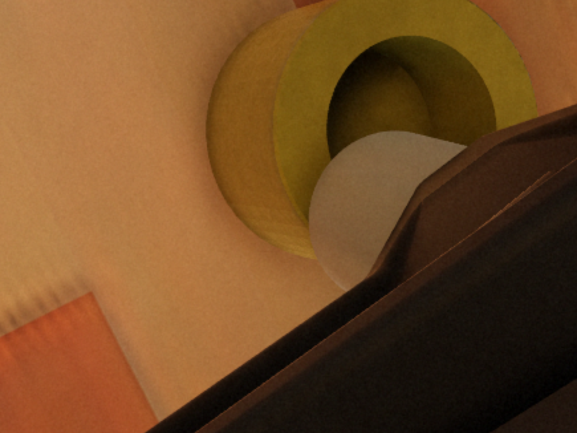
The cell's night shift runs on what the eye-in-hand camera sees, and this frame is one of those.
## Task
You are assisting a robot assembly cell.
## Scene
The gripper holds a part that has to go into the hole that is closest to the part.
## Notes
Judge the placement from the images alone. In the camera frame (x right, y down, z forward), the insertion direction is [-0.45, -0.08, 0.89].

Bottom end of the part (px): (392, 217)
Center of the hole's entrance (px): (414, 130)
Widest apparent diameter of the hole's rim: 189 px
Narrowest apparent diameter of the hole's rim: 169 px
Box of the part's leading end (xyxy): [308, 130, 473, 302]
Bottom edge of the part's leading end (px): (387, 302)
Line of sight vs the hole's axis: 25°
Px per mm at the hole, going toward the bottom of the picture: 5.9
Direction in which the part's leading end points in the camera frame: [-0.34, -0.18, 0.92]
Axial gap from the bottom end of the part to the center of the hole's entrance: 4.3 mm
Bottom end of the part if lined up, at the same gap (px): (425, 130)
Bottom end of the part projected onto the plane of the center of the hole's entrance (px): (382, 216)

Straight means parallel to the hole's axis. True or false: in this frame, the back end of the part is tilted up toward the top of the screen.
False

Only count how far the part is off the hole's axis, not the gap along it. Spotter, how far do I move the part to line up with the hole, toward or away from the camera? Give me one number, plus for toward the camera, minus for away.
-5.4 mm

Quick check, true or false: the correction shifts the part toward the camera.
False

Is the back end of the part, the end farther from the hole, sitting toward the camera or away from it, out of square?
Toward the camera

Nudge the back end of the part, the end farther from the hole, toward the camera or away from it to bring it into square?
Away from it

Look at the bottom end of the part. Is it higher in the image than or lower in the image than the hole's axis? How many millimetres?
Lower, 14.8 mm

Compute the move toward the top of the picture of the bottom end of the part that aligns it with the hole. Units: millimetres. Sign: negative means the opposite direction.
14.8
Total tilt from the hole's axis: 8°
